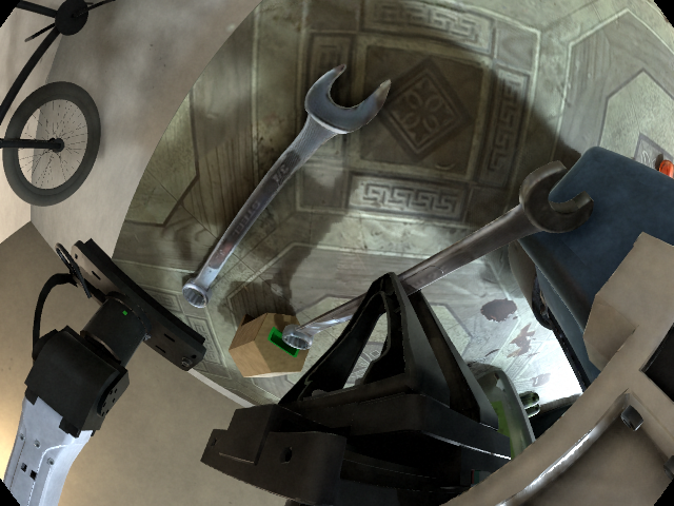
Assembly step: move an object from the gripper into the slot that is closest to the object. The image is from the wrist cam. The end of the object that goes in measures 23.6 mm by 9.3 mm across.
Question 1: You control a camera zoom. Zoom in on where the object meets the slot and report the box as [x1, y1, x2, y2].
[250, 290, 390, 430]
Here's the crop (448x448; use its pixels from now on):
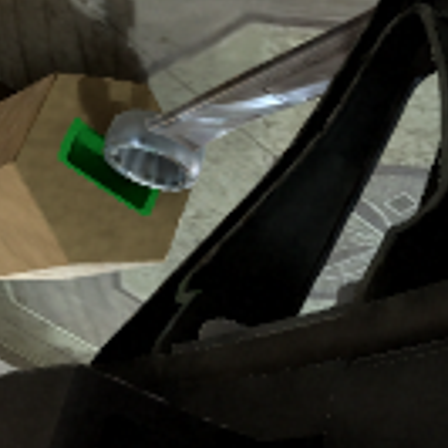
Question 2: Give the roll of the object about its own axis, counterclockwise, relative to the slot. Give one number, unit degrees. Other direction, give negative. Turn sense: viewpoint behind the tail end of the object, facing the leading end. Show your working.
Across its leading end, its midline runs from (110, 150) to (148, 171)
Matched to the slot, that would run from (110, 148) to (147, 172)
So it's rolled about 4° counterclockwise
Answer: +4
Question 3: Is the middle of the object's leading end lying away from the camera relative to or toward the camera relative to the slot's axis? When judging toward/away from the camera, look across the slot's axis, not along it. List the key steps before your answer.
Leading end at (129, 160), slot at (111, 168)
Gap along the axis ≈ 3.4 mm
Pushed straight in, it lands at (121, 163)
Its miss has a component of 11.2 px away from the camera
Scale that way ≈ 3.29 px/mm
Offset = 11.2 / 3.29 = 3.4 mm
Answer: Away
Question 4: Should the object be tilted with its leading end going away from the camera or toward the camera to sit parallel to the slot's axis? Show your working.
Leading end at (129, 160)
50 mm back along its center line: (253, 108)
If it were straight, that would be at (265, 112)
The difference has a component of 9.9 px toward the camera
At about 3.48 px/mm, that's 9.9 / 3.48 = 2.8 mm
Its tail end leans asin(2.8 / 50) = 3° that way, so its leading end points away from the camera
Answer: Toward
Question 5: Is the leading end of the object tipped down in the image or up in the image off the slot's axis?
Down
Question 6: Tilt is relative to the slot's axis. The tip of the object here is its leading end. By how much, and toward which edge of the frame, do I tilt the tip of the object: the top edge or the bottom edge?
2° toward the top edge
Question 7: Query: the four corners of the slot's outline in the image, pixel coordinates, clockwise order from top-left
(80, 124), (156, 177), (142, 211), (64, 159)
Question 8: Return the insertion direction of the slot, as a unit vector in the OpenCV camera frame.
[-0.68, 0.42, 0.61]
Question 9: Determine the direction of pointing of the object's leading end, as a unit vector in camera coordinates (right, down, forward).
[-0.63, 0.44, 0.64]
